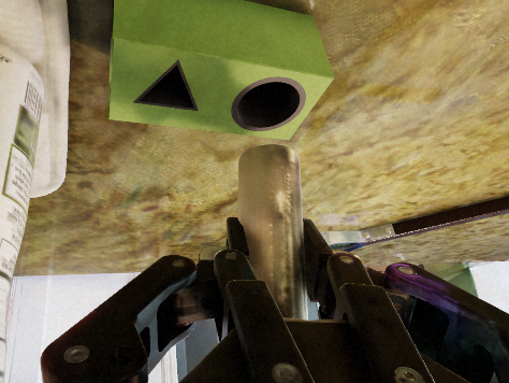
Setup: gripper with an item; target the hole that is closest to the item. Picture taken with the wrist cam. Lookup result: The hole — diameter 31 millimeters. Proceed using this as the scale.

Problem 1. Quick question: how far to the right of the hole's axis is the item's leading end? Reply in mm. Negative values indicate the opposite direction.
-5.5
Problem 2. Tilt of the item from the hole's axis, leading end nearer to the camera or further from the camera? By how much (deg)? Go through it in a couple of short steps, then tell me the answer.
If it were straight, the item would be seen about 56° from end-on
It's seen about 60° from end-on
Its rear end leans 60 - 56 = 4° further from the camera, so its leading end points nearer to the camera
Answer: 4° nearer
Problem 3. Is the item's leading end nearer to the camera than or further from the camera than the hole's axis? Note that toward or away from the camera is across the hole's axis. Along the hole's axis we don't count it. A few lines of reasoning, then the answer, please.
Leading end at [268, 160], hole at [268, 106]
Gap along the axis ≈ 23.0 mm
Pushed straight in, it lands at [260, 124]
Its miss has a component of 15.1 px further from the camera
Scale that way ≈ 1.31 px/mm
Offset = 15.1 / 1.31 = 11.5 mm
Answer: Further
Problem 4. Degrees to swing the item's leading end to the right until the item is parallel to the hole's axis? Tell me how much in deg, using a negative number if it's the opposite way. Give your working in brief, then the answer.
Leading end at [268, 160]
50 mm back along its center line: [270, 258]
If it were straight, that would be at [288, 254]
The difference has a component of 18.8 px to the left
At about 2.31 px/mm, that's 18.8 / 2.31 = 8.1 mm
Its rear end leans asin(8.1 / 50) = 9° that way, so its leading end points to the right
Answer: -9
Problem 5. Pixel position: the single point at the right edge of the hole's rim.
[299, 97]
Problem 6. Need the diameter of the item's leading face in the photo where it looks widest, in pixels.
61
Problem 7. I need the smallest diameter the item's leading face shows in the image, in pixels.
31
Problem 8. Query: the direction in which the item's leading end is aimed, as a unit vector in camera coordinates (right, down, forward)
[0.04, -0.93, 0.37]
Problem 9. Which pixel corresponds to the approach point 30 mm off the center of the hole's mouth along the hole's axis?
[279, 155]
